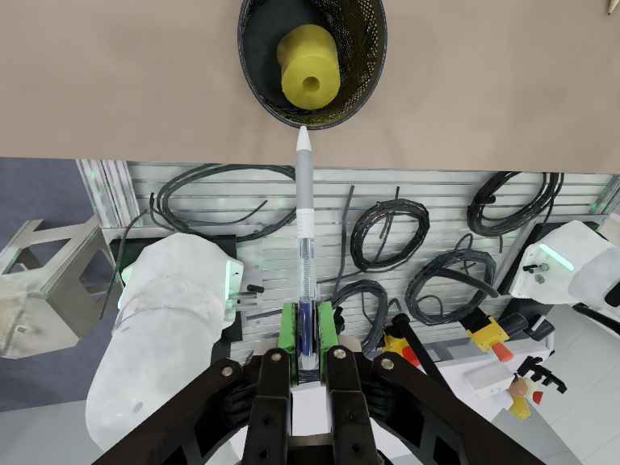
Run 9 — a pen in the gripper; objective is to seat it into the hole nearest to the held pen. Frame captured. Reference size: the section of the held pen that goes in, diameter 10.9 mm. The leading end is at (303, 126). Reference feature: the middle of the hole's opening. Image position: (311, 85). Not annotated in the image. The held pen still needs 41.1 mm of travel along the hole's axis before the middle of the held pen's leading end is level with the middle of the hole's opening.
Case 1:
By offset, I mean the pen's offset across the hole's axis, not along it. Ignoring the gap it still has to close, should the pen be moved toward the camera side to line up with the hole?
No
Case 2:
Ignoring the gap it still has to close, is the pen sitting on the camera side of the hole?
Yes
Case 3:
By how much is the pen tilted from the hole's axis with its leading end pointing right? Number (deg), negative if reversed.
1
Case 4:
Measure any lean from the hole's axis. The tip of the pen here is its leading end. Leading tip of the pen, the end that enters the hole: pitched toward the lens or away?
Toward the lens
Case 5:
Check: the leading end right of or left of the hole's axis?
Left
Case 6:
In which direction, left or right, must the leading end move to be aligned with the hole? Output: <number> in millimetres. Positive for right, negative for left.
6.2
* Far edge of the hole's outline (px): (311, 93)
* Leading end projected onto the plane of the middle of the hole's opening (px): (301, 81)
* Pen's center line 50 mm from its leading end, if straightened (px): (305, 196)
